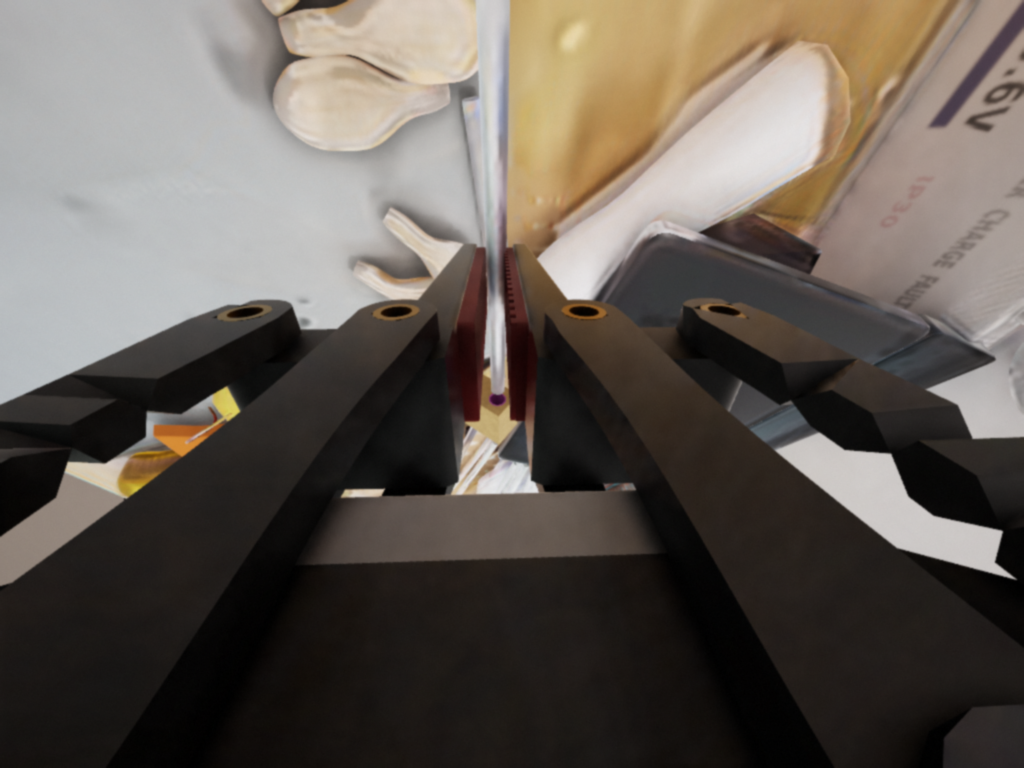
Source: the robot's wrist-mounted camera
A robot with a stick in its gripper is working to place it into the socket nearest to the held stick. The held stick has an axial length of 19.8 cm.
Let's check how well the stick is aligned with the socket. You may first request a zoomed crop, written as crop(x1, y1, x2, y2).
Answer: crop(450, 340, 550, 440)
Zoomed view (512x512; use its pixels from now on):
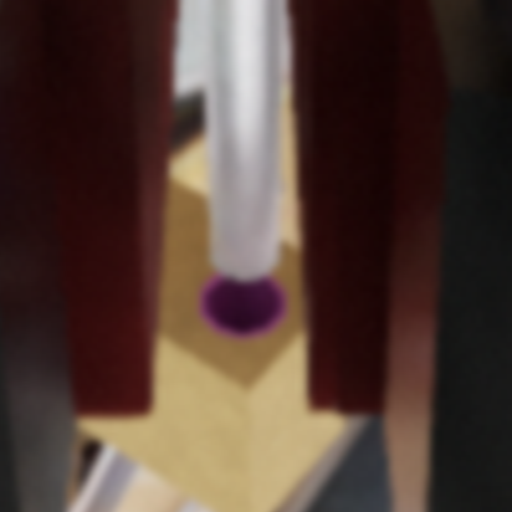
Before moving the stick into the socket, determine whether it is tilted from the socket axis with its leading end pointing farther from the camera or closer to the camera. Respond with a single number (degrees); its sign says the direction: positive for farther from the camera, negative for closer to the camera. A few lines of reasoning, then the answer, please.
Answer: Leading end at x=245, y=253
30 mm back along its center line: x=242, y=52
If it were straight, that would be at x=241, y=35
The difference has a component of 16.8 px closer to the camera
At about 7.92 px/mm, that's 16.8 / 7.92 = 2.1 mm
Its rear end leans asin(2.1 / 30) = 4° that way, so its leading end points farther from the camera
So: 4
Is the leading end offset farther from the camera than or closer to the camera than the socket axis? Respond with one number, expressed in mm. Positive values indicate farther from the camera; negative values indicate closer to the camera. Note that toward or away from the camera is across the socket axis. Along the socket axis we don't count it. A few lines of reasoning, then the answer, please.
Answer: Leading end at x=245, y=253, socket at x=243, y=302
Gap along the axis ≈ 11.0 mm
Pushed straight in, it lands at x=246, y=320
Its miss has a component of 17.2 px closer to the camera
Scale that way ≈ 7.46 px/mm
Offset = 17.2 / 7.46 = 2.3 mm
So: -2.3
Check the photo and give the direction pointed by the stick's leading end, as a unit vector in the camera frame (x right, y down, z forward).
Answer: [-0.03, 0.60, 0.80]
